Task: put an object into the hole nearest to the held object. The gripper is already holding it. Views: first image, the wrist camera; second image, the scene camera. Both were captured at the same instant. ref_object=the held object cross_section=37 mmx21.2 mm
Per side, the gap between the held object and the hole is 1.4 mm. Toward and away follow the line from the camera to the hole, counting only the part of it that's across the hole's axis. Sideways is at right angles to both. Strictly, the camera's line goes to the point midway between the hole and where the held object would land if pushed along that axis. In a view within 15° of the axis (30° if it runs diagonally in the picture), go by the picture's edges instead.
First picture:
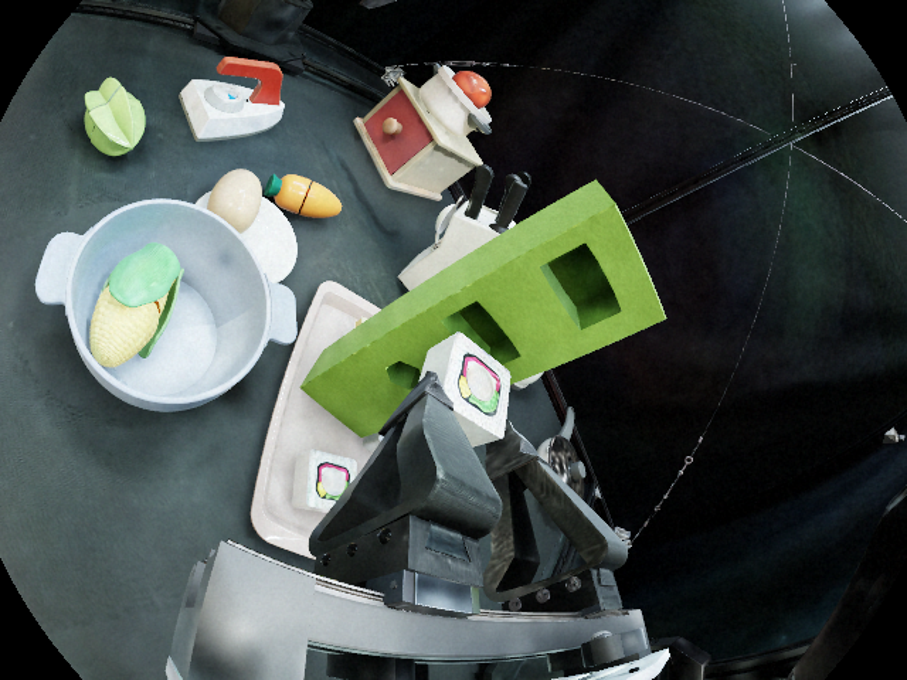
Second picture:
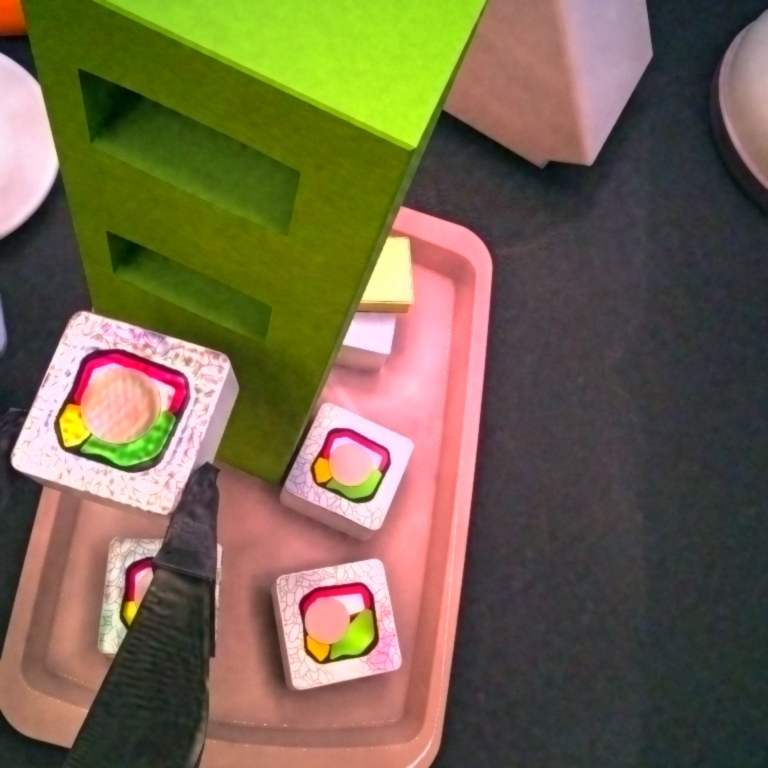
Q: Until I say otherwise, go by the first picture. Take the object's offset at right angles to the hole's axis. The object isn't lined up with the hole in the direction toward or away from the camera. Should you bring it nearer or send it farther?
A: Nearer
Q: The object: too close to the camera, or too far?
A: Too far
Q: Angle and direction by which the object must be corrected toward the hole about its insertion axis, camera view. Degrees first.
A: 7.1° clockwise
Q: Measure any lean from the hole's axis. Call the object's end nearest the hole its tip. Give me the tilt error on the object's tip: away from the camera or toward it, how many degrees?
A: Toward the camera, 7.6°
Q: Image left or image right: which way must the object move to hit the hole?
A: Image right
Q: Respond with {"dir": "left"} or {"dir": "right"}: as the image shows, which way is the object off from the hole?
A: {"dir": "left"}
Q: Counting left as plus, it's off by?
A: 3.4 mm
